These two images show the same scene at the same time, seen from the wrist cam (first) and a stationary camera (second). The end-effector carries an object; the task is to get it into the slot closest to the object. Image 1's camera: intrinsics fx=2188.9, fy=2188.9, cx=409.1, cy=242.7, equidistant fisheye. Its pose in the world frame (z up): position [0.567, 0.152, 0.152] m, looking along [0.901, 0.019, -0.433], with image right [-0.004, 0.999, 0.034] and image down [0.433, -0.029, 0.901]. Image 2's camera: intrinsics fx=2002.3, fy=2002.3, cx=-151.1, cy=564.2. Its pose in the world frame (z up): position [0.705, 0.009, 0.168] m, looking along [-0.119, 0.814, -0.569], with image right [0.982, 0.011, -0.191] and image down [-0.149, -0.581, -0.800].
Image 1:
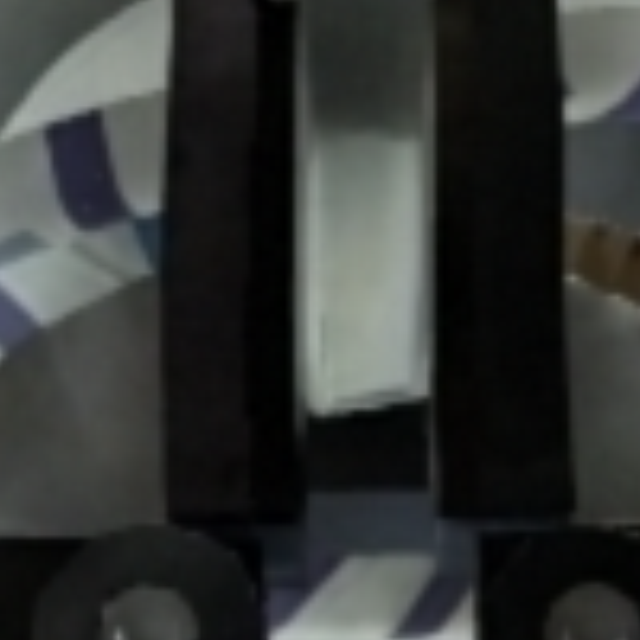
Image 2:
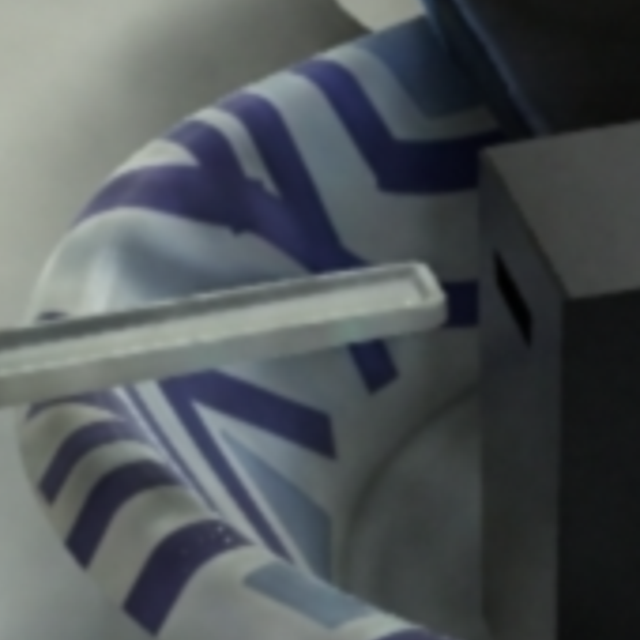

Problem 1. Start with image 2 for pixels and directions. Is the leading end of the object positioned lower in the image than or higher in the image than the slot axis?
Higher
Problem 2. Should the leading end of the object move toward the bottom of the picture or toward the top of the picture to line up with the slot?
Down
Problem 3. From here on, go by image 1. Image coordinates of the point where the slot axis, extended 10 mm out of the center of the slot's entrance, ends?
(367, 359)
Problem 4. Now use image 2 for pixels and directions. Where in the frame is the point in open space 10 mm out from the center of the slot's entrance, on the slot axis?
(385, 318)
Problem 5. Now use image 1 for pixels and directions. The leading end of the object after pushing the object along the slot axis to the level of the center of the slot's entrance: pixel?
(370, 421)
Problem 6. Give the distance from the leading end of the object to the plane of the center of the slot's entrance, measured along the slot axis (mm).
6 mm
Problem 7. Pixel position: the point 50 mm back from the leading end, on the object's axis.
(367, 72)
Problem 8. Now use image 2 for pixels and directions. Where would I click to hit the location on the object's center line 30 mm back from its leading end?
(64, 362)
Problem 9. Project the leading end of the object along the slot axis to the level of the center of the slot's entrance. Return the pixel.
(512, 280)
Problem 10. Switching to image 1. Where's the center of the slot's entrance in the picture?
(368, 404)
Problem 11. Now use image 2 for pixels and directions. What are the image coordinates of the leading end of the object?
(437, 292)
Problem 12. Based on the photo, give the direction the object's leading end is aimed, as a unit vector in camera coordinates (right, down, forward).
[0.97, -0.17, -0.15]
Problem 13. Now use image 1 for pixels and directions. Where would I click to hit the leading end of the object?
(370, 395)
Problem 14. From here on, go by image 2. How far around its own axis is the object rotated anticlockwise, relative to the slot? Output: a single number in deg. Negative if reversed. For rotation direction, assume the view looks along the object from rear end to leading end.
+9.5
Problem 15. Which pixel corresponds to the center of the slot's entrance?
(512, 298)
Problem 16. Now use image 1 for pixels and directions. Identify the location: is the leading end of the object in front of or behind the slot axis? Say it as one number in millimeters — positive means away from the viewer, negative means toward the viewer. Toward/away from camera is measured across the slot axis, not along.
-2
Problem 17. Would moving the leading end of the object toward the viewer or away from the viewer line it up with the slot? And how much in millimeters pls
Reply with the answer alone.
Away, 2 mm
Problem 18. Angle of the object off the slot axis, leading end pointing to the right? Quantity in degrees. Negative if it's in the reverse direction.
-0.6
